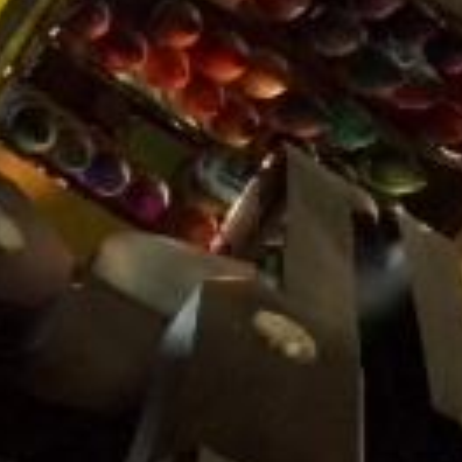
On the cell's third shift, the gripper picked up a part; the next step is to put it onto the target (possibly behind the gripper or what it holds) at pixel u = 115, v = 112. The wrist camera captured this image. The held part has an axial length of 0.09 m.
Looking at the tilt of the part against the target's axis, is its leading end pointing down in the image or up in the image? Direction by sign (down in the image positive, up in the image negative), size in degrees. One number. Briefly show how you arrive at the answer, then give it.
Leading end at (221, 168)
50 mm back along its center line: (279, 194)
If it were straight, that would be at (321, 231)
The difference has a component of 39.4 px up in the image
At about 8.39 px/mm, that's 39.4 / 8.39 = 4.7 mm
Its back end leans asin(4.7 / 50) = 5° that way, so its leading end points down in the image
So: 5
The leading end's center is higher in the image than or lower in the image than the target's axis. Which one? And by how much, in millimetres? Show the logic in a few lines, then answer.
Leading end at (221, 168), target at (115, 112)
Gap along the axis ≈ 95.4 mm
Pushed straight on, it lands at (120, 103)
Its miss has a component of 8.6 px up in the image
Scale that way ≈ 4.5 px/mm
Offset = 8.6 / 4.5 = 1.9 mm
So: Higher, 1.9 mm
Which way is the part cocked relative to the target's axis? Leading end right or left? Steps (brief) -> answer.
Leading end at (221, 168)
50 mm back along its center line: (279, 194)
If it were straight, that would be at (321, 231)
The difference has a component of 40.2 px left
At about 8.22 px/mm, that's 40.2 / 8.22 = 4.9 mm
Its back end leans asin(4.9 / 50) = 6° that way, so its leading end points right
So: Right
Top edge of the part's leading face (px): (220, 143)
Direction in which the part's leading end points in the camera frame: [-0.20, 0.04, 0.98]
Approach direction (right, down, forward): [-0.30, -0.05, 0.95]
